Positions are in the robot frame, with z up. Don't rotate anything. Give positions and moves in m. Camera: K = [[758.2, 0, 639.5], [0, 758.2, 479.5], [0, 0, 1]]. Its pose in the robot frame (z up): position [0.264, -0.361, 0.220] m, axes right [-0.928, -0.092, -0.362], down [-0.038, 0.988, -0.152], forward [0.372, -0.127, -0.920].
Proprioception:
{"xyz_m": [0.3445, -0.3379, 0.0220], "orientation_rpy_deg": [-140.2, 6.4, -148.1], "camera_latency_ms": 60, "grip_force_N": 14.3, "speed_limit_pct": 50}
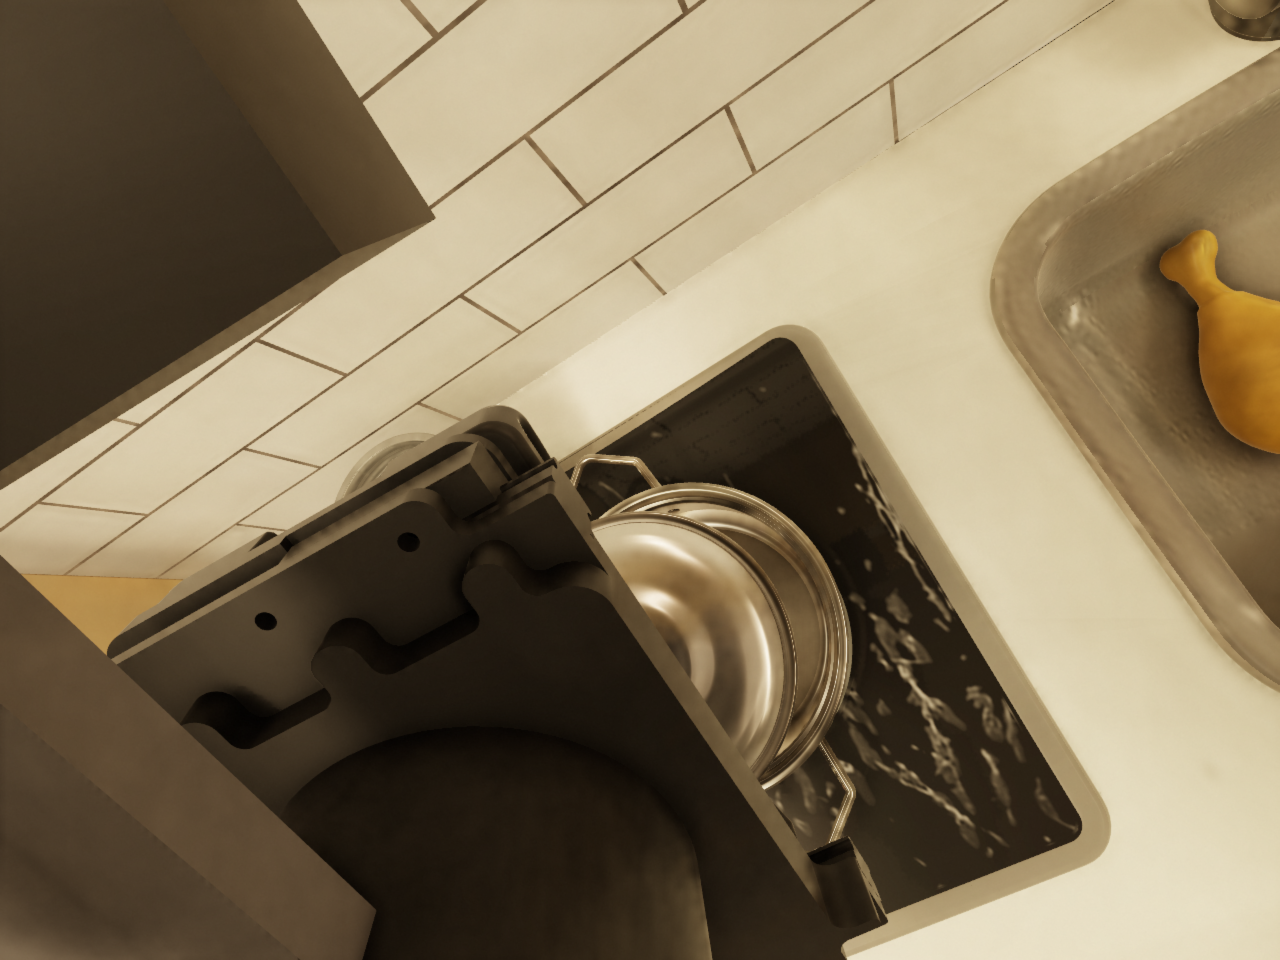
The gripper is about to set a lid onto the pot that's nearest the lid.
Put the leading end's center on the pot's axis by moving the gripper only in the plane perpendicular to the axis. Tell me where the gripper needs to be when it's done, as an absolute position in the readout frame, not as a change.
[0.3372, -0.3454, 0.0220]
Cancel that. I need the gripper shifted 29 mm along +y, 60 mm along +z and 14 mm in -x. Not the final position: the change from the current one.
[-0.0140, 0.0290, 0.0600]
